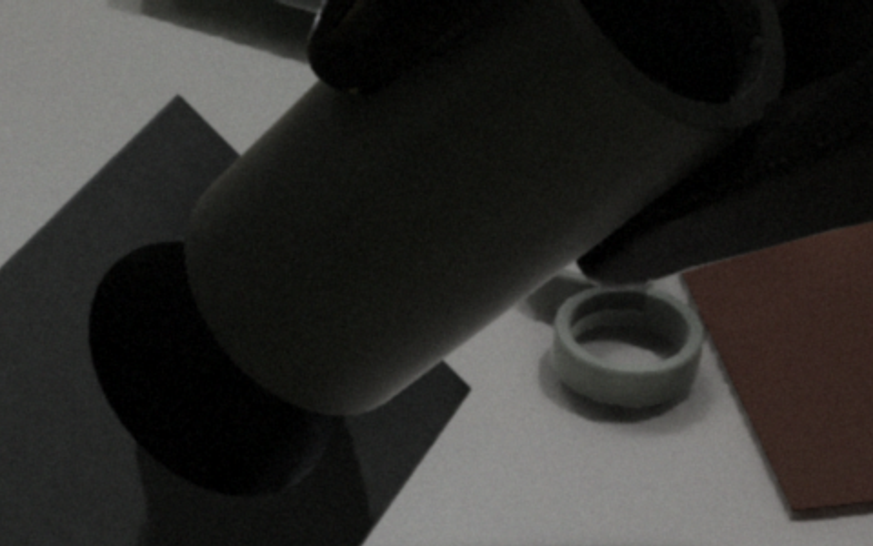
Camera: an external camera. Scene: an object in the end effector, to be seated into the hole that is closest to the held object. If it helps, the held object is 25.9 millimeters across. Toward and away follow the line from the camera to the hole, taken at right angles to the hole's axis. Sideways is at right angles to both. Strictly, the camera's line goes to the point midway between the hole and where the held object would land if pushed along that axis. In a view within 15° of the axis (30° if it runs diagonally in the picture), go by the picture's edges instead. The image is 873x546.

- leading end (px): [301, 292]
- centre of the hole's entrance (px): [214, 366]
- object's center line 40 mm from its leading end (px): [577, 56]
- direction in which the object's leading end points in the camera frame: [-0.55, 0.37, 0.75]
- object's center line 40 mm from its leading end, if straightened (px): [573, 52]
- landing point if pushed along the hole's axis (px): [229, 355]
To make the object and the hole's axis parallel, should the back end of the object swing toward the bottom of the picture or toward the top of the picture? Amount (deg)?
up, 1 deg
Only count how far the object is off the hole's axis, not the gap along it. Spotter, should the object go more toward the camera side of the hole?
Yes
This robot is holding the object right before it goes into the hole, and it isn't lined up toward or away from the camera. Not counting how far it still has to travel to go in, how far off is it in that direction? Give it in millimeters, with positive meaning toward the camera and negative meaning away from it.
-2 mm
